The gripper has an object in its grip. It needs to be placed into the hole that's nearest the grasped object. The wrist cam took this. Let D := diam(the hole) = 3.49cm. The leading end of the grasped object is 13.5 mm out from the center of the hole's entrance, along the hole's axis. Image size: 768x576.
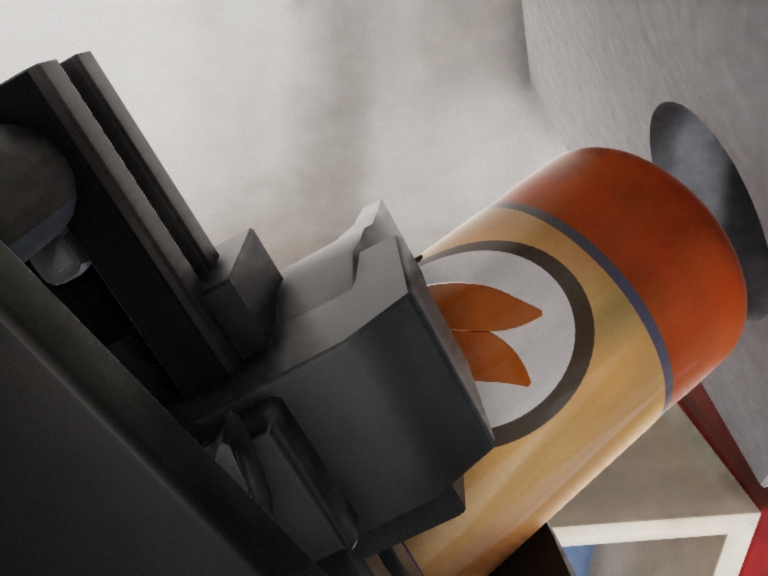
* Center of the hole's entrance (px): (705, 212)
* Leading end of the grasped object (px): (648, 246)
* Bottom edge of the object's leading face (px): (716, 342)
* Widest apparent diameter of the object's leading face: 240 px
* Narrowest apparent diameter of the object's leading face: 141 px
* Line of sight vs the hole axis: 71 deg
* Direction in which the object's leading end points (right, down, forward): [0.77, -0.55, 0.33]
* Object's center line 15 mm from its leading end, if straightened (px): (541, 291)
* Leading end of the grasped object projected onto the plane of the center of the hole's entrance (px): (745, 206)
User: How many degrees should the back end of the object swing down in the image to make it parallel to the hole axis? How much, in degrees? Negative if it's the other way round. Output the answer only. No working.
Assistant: -14
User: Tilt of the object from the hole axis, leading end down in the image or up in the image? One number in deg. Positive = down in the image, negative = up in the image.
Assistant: -14
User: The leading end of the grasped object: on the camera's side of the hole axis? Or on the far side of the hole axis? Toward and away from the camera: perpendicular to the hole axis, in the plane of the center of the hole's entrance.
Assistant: Camera's side
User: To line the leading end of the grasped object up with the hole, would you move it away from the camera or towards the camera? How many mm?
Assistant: 15 mm away
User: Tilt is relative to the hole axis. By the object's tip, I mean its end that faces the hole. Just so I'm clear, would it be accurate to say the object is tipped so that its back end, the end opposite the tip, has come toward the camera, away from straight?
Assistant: Yes
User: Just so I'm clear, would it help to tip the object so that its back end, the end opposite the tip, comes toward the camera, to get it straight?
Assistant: No
